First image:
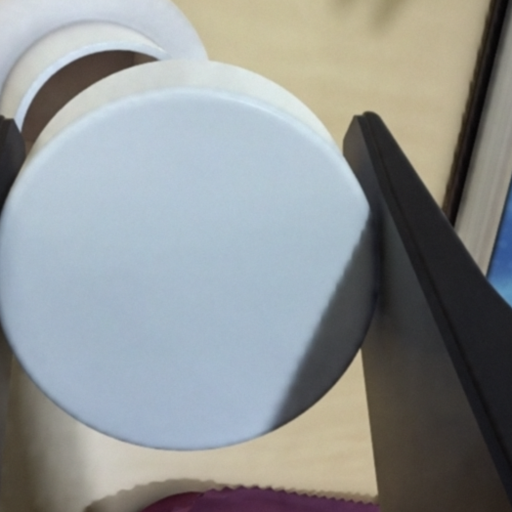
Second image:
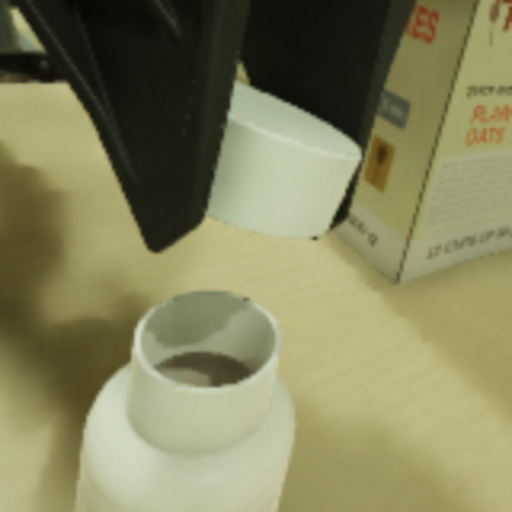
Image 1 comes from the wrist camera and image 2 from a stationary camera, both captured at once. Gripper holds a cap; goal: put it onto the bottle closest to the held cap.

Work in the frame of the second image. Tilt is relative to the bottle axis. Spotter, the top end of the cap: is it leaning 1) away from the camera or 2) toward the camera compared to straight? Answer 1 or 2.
1
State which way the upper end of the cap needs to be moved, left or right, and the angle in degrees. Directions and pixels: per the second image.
Left, 13 degrees
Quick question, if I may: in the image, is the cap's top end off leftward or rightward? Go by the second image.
It is off 13° rightward.
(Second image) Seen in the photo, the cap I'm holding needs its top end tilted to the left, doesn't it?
Yes
